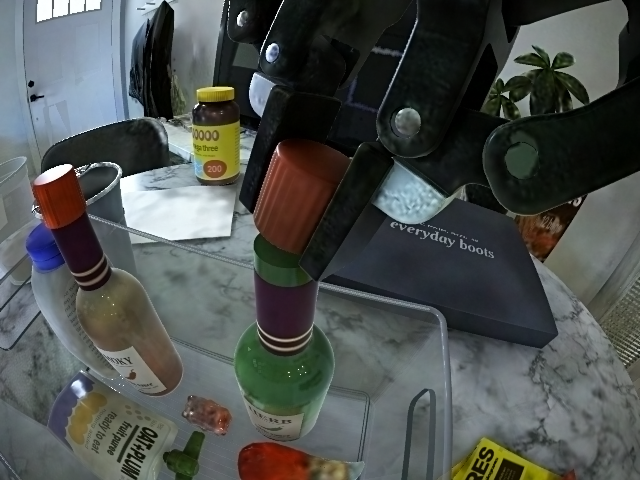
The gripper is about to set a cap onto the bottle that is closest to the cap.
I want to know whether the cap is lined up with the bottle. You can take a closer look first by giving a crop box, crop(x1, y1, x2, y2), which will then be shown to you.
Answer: crop(200, 150, 370, 320)
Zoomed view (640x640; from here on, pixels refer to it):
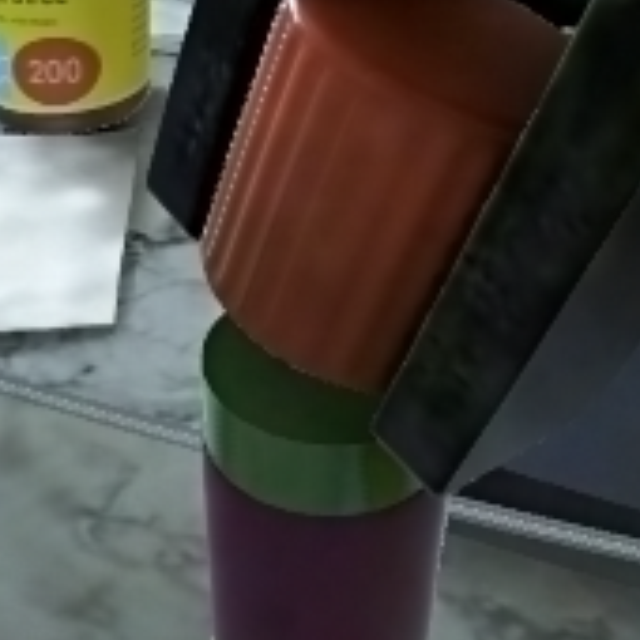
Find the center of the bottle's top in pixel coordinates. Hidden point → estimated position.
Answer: (331, 353)
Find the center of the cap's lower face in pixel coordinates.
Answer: (353, 281)
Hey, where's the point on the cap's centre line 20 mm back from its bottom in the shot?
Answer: (455, 57)
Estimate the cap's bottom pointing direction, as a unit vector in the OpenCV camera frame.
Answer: [-0.38, 0.71, 0.59]
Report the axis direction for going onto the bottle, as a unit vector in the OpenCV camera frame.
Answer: [-0.11, 0.78, 0.61]
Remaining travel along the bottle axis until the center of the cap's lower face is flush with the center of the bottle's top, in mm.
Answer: 6.4 mm
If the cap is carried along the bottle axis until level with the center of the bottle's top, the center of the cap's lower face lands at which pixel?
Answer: (348, 347)
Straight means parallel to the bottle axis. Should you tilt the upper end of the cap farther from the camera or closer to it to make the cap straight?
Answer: farther
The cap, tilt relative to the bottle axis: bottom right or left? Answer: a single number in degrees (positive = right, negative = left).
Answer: -16.1
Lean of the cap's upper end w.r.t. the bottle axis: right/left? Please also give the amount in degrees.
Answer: Right, 16.1°
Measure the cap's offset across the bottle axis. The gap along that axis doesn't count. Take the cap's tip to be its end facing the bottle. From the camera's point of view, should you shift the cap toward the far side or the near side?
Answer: The near side
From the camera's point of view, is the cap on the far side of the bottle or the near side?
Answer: The far side
